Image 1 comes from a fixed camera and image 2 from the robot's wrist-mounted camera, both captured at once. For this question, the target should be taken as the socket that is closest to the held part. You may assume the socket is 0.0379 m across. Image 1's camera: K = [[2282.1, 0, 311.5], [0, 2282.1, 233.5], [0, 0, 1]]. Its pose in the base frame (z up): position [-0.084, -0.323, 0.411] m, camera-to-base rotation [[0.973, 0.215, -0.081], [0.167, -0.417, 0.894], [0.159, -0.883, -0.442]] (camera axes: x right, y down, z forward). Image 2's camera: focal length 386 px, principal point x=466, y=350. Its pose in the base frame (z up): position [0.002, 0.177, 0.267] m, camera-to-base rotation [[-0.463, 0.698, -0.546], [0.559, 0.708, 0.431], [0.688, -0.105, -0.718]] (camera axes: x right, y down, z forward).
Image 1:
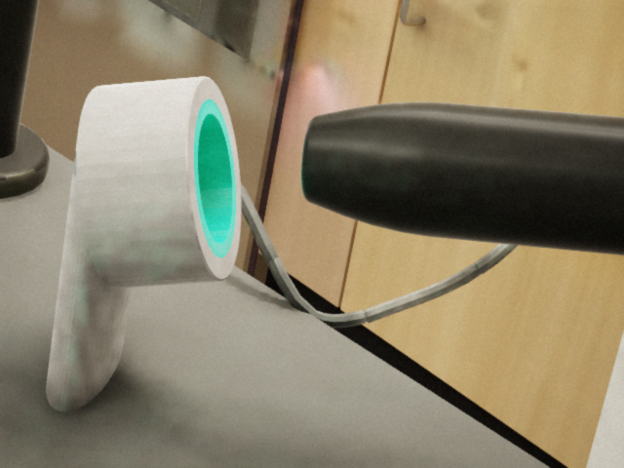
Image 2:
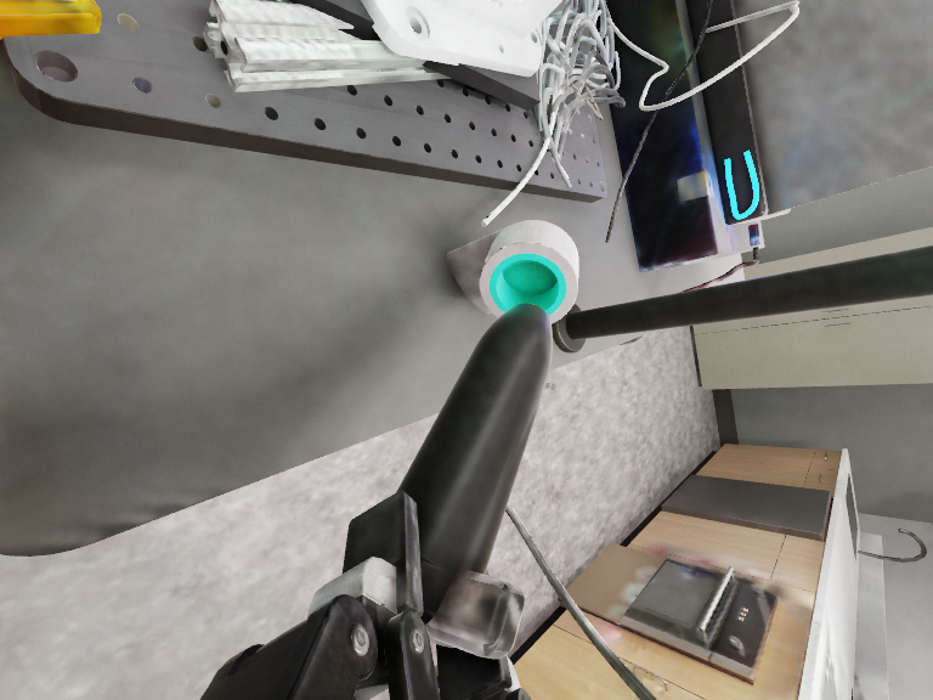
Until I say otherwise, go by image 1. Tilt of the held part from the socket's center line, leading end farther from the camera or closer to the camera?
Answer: Closer

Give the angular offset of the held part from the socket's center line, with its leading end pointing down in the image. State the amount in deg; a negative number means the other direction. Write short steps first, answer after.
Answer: Leading end at x=307, y=158
50 mm back along its center line: x=479, y=173
If it were straight, that would be at x=478, y=144
The difference has a component of 28.6 px down in the image
At about 3.5 px/mm, that's 28.6 / 3.5 = 8.2 mm
Its back end leans asin(8.2 / 50) = 9° that way, so its leading end points up in the image
=> -9

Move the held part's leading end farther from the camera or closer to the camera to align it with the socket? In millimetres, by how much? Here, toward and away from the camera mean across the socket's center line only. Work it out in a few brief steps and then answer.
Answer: Image 1: leading end at x=307, y=158, socket at x=215, y=178
Image 2: leading end at x=529, y=319, socket at x=526, y=288
Let g be the gap along the axis, d the offset away from image 1's camera, and s the offset downward in image 1
s ≈ -3.7 mm
In image 1 it looks 27.1 mm out along the axis: 0.97 g + 0.25 d = 27.1
In image 2 it looks 16.5 mm out along the axis: 0.52 g + 0.82 d + 0.26 s = 16.5
Solving: g = 26.8 mm, d = 4.3 mm
=> Closer, 4.3 mm

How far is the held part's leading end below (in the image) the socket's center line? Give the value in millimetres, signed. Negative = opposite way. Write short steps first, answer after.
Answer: Leading end at x=307, y=158, socket at x=215, y=178
Gap along the axis ≈ 26.9 mm
Pushed straight in, it lands at x=218, y=165
Its miss has a component of 12.8 px up in the image
Scale that way ≈ 3.43 px/mm
Offset = 12.8 / 3.43 = 3.7 mm
=> -3.7

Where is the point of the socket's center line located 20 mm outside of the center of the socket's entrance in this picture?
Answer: x=282, y=173

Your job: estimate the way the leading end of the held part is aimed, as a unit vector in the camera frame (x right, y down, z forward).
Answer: [-0.98, -0.09, 0.16]

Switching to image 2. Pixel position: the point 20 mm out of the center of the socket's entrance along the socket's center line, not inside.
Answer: x=523, y=306

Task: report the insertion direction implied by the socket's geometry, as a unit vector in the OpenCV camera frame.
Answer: [0.23, -0.63, 0.74]

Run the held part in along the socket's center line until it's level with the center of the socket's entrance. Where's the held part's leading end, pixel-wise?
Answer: x=533, y=294

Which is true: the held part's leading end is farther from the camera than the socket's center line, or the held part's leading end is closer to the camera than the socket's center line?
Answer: Farther
